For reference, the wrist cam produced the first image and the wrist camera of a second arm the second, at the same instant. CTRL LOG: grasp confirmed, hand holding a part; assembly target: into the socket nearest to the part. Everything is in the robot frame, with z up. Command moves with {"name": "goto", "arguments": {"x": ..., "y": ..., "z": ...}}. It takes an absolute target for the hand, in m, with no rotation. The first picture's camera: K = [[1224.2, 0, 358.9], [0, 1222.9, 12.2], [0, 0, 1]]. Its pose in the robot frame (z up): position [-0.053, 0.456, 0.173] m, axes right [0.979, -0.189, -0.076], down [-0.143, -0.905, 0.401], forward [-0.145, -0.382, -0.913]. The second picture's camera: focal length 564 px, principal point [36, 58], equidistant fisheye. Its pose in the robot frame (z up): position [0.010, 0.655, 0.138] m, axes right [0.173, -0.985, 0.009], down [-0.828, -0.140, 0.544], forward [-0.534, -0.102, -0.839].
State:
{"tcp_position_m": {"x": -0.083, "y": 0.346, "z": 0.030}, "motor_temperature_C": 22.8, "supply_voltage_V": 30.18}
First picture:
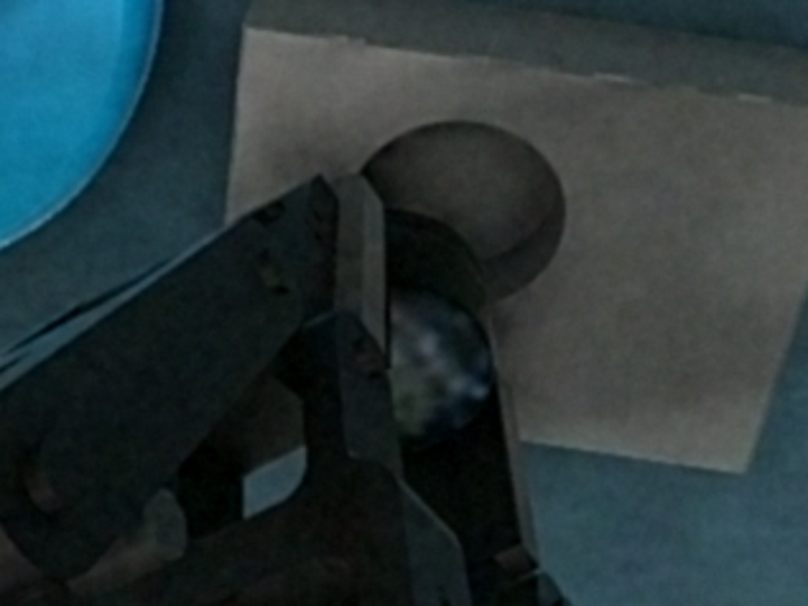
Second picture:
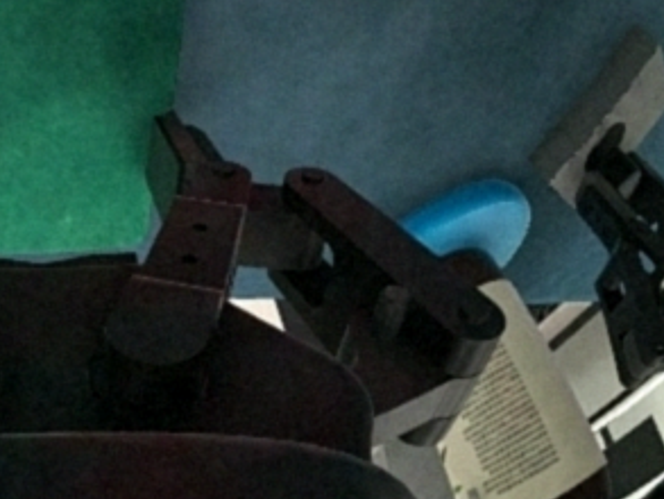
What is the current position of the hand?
{"x": -0.083, "y": 0.346, "z": 0.030}

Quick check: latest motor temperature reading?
22.8 C
